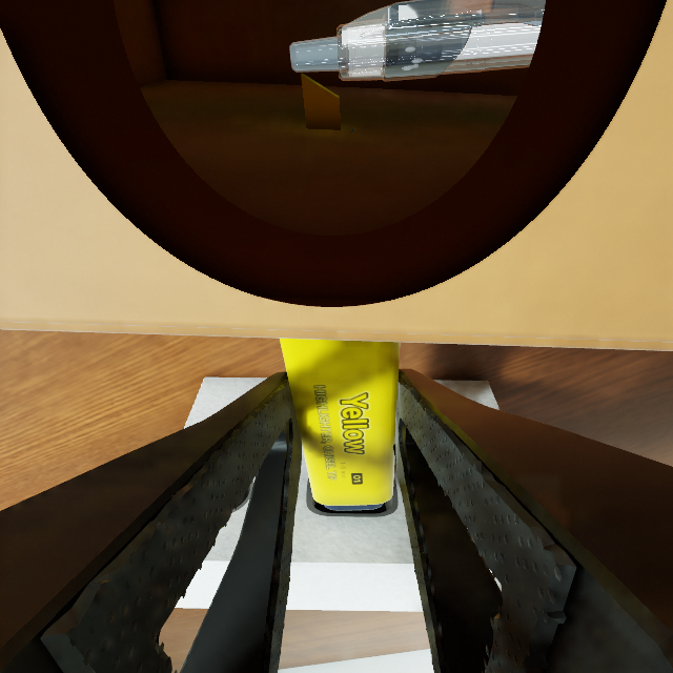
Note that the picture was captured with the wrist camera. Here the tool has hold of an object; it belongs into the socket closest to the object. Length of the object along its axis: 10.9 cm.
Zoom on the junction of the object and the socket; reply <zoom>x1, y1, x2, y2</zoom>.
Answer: <zoom>220, 310, 470, 560</zoom>
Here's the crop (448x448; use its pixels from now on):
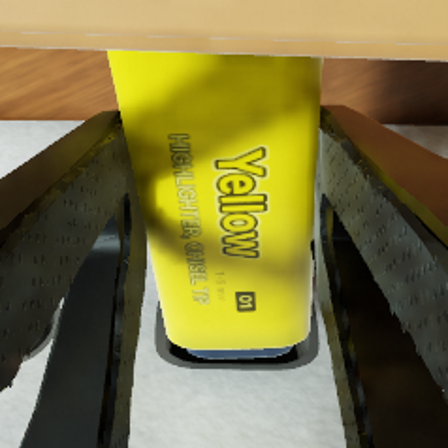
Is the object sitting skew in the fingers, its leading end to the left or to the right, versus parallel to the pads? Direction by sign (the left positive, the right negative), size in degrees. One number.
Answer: -2
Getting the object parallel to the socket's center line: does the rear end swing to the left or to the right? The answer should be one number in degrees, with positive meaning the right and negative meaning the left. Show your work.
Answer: Leading end at [239, 334]
50 mm back along its center line: [223, 133]
If it were straight, that would be at [252, 135]
The difference has a component of 29.8 px to the left
At about 7.81 px/mm, that's 29.8 / 7.81 = 3.8 mm
Its rear end leans asin(3.8 / 50) = 4° that way, so its leading end points to the right
=> 4
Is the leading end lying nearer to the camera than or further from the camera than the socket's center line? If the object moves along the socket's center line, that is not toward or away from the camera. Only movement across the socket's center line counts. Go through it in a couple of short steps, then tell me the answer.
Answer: Leading end at [239, 334], socket at [236, 323]
Gap along the axis ≈ 1.7 mm
Pushed straight in, it lands at [238, 339]
Its miss has a component of 16.3 px nearer to the camera
Scale that way ≈ 5.36 px/mm
Offset = 16.3 / 5.36 = 3.0 mm
=> Nearer
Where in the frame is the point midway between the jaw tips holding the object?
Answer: [223, 148]
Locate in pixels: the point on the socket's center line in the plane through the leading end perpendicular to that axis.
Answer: [236, 318]
